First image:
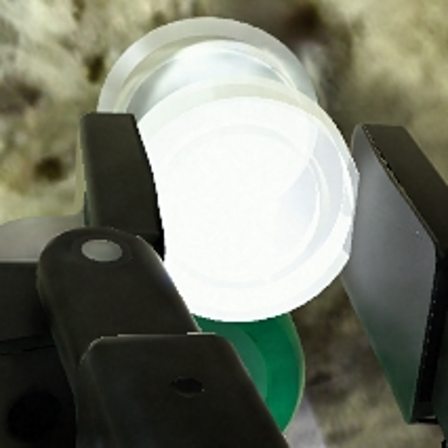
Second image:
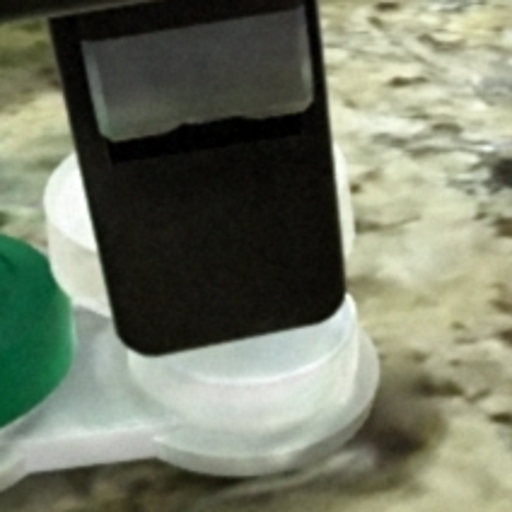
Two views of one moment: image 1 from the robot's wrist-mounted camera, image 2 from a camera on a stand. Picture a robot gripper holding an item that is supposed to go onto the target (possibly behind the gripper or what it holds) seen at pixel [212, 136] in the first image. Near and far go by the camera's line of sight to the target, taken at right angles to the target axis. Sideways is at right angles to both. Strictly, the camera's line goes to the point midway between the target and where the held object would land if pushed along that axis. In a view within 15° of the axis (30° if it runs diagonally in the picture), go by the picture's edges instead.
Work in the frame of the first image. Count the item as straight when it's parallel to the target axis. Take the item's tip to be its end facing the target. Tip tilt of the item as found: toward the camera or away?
As found, the tip is tilted 4° toward the camera.
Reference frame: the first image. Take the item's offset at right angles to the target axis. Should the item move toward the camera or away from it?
toward
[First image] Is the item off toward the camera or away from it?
away
